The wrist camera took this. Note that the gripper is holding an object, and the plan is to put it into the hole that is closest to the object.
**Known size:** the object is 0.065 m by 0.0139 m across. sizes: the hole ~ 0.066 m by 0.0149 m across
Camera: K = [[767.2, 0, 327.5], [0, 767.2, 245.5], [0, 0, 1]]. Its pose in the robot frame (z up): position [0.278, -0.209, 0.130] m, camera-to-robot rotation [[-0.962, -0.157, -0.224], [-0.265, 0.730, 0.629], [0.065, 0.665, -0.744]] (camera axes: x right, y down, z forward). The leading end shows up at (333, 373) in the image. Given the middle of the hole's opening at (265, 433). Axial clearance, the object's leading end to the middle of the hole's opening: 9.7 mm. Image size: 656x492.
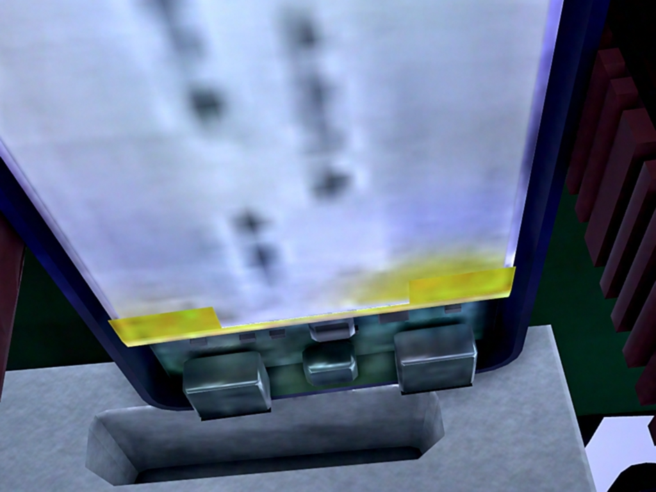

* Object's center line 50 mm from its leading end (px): (297, 206)
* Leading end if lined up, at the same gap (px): (259, 413)
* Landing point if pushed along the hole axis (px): (334, 395)

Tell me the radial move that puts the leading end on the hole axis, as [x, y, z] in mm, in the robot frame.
[12.2, 5.6, 6.1]

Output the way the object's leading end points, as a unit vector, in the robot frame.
[-0.36, 0.90, -0.23]

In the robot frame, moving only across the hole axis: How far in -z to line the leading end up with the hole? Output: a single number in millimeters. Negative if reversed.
-6

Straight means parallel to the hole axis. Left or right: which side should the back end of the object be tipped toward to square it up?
Right

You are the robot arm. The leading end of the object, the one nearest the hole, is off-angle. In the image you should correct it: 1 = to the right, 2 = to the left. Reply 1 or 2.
2

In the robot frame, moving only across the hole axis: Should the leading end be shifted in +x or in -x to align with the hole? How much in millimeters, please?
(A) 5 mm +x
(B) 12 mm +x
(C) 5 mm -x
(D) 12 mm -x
B

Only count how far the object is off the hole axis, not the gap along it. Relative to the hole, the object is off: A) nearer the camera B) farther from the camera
B

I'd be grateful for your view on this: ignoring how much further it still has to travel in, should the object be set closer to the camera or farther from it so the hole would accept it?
closer

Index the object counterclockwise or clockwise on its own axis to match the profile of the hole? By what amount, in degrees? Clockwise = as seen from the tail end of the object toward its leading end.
Clockwise, 1 deg
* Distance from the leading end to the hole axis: 15 mm
